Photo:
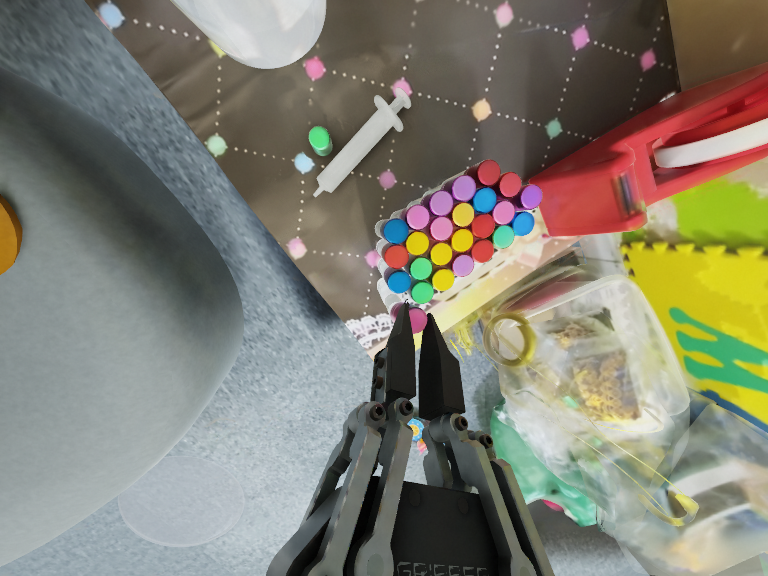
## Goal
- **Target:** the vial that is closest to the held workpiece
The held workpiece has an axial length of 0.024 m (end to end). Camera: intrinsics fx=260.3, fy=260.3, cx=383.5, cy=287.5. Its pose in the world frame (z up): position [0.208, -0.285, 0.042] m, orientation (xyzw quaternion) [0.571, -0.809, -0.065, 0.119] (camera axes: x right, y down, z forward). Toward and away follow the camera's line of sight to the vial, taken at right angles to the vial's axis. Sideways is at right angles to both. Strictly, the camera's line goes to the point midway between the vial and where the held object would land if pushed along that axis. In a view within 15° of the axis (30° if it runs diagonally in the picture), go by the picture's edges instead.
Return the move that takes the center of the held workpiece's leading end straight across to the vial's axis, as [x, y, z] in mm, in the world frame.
[1.2, 1.9, 0.0]
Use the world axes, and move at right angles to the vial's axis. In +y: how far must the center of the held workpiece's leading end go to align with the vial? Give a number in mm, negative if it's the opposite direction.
1.9
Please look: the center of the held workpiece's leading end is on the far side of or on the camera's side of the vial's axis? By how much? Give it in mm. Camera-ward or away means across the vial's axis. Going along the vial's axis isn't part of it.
far side, 1.4 mm
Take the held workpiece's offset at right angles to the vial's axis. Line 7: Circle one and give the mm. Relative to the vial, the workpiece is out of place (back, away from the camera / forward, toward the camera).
Back, away from the camera, 1.4 mm
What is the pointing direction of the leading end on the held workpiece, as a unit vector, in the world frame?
[-0.06, 0.22, -0.97]
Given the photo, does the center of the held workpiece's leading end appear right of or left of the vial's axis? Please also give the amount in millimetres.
right, 1.7 mm
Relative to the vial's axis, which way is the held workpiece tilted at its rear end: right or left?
right
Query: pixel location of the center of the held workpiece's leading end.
(401, 313)
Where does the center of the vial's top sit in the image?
(397, 310)
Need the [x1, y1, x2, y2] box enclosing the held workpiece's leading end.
[390, 301, 412, 325]
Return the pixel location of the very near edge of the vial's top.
(393, 302)
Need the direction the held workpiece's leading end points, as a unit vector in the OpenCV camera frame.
[-0.30, -0.11, 0.95]
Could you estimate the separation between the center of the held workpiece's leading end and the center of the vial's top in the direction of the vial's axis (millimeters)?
5.2 mm
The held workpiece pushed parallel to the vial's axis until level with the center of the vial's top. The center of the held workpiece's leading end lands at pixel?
(400, 310)
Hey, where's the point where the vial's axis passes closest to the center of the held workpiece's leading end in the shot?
(398, 312)
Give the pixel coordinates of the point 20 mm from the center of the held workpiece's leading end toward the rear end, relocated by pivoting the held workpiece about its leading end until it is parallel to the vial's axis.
(407, 324)
